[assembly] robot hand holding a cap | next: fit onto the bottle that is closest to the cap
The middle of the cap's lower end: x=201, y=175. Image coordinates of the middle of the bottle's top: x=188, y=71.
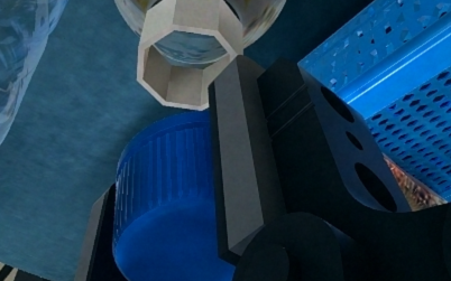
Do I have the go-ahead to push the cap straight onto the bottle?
No. Tilt the cap's rear end 6° left and 5° farther from the camera, pivoting on its leading end. Move the cap 5 mm left. Then guide it straight on.
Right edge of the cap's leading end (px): x=283, y=176
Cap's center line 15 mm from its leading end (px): x=207, y=243
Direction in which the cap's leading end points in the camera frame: [-0.03, -0.67, 0.74]
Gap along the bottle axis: 30 mm
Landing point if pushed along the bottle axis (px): x=208, y=72
